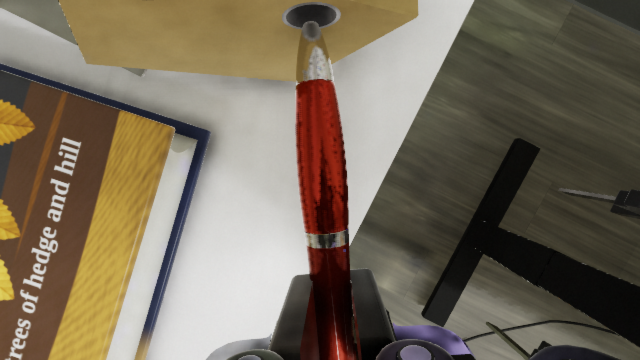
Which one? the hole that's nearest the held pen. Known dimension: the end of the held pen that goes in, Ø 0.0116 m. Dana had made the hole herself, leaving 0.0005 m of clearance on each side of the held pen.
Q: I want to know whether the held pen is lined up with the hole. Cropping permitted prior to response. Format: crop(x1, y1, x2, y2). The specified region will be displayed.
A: crop(200, 0, 460, 260)
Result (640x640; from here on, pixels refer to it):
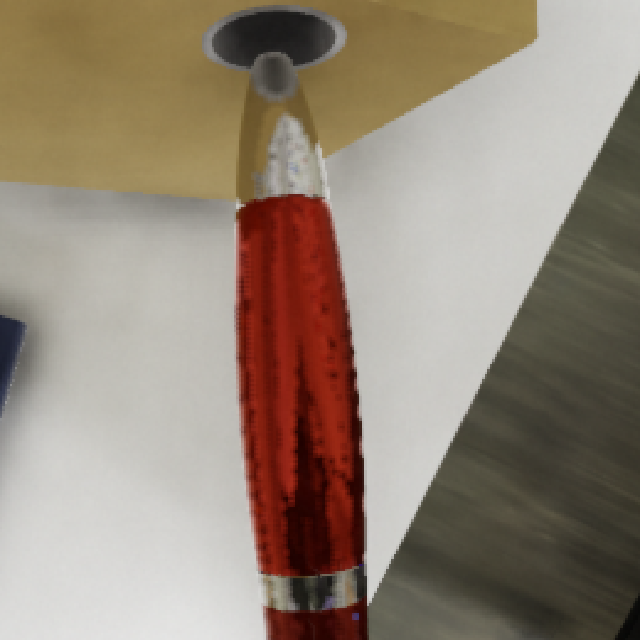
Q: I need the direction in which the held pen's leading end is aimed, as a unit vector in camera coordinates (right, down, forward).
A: [-0.08, -0.99, -0.08]
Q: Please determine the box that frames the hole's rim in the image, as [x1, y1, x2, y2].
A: [211, 11, 335, 69]
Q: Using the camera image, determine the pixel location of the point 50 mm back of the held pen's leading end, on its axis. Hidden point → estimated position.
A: [308, 534]
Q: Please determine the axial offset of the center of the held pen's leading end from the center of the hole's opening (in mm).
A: 0.6 mm
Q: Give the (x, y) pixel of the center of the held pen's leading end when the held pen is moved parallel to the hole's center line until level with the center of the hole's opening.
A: [271, 53]
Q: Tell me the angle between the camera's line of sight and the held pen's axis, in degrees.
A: 68°
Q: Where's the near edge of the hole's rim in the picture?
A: [272, 11]
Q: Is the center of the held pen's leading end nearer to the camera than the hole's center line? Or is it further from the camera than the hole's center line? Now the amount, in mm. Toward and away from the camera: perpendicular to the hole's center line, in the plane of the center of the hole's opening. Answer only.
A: further, 2.3 mm
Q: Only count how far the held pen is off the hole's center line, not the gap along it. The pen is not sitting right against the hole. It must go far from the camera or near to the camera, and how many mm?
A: Near to the camera, by 2.3 mm.
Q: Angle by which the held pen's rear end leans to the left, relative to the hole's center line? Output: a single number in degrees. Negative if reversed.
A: -1
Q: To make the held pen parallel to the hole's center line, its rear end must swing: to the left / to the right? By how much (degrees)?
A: left, 1°
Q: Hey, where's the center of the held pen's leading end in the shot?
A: [271, 58]
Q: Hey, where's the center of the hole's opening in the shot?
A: [273, 42]
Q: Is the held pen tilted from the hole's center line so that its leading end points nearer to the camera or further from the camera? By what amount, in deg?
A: nearer, 1°
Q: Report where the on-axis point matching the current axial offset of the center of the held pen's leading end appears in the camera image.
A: [274, 48]
